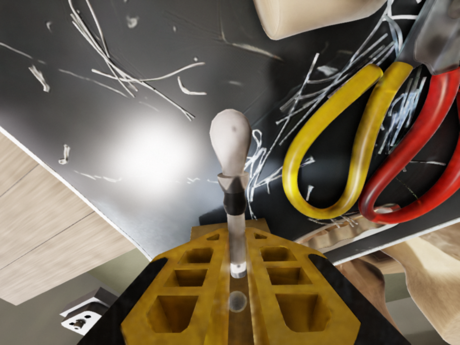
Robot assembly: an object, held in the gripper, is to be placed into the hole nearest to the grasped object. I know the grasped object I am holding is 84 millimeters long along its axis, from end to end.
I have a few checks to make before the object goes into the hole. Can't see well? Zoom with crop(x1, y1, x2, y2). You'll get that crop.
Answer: crop(180, 220, 300, 340)
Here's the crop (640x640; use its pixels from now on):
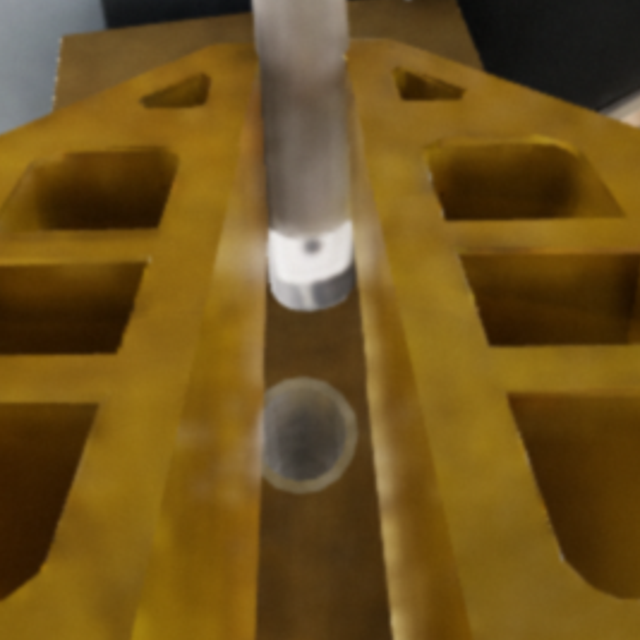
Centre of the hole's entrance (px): (301, 432)
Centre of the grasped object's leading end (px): (314, 293)
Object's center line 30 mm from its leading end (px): (301, 34)
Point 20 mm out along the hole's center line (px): (291, 320)
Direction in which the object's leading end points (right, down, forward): [0.05, 0.96, 0.28]
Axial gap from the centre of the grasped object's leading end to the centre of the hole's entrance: 19.5 mm
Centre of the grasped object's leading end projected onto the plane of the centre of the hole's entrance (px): (321, 402)
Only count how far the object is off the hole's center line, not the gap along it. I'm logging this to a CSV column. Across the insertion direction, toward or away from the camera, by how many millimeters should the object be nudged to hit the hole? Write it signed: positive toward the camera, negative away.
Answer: 2.8
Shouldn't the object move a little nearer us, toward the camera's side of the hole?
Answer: Yes
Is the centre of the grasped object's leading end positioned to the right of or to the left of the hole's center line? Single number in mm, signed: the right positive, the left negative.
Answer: 2.4
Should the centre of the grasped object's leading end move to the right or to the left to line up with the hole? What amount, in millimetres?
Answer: Left, 2.4 mm
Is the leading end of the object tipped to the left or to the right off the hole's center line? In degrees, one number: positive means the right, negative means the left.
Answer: -1
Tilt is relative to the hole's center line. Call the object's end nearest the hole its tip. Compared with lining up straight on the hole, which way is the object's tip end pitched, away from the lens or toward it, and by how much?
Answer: Toward the lens, 11°
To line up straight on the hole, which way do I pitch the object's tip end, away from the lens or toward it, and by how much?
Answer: Away from the lens, 11°
